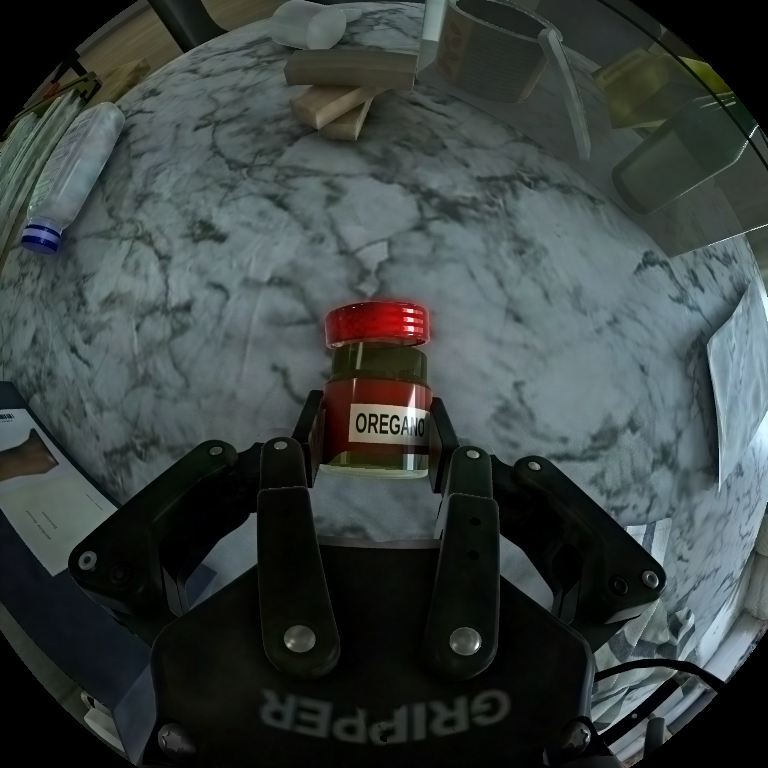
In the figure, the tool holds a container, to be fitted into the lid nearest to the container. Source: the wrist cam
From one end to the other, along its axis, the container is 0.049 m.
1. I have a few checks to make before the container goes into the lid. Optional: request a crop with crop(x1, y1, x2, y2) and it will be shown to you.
crop(270, 280, 470, 480)
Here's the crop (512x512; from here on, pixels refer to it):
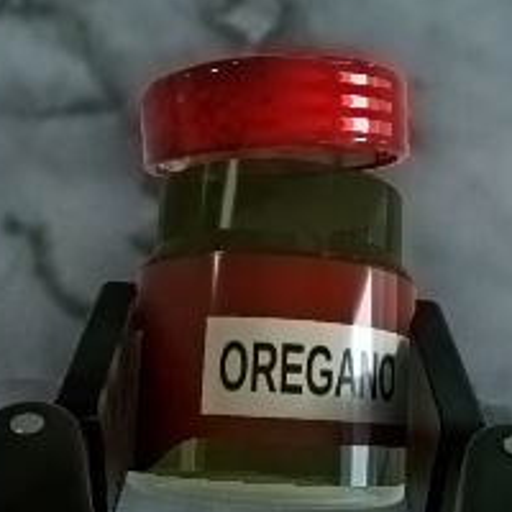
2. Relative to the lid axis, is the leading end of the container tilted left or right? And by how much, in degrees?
Right, 6°
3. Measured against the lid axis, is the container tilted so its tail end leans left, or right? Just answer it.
Left
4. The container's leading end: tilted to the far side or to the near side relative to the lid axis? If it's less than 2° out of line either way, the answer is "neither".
Far side
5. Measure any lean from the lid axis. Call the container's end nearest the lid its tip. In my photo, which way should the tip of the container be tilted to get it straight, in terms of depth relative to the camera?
Toward the camera
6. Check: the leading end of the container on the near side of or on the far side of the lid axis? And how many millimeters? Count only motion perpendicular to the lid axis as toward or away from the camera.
Can't tell exactly from this view: somewhere between 3.0 mm to the near side and 11.0 mm to the far side. A closer look or another angle would help.
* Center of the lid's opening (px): (276, 165)
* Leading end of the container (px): (281, 200)
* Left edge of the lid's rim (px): (154, 172)
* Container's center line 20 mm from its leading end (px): (275, 319)
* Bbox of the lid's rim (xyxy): [153, 144, 399, 180]
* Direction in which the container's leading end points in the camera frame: [0.04, -0.97, 0.23]
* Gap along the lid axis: 5.8 mm
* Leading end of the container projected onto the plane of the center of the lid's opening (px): (279, 165)
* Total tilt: 14°
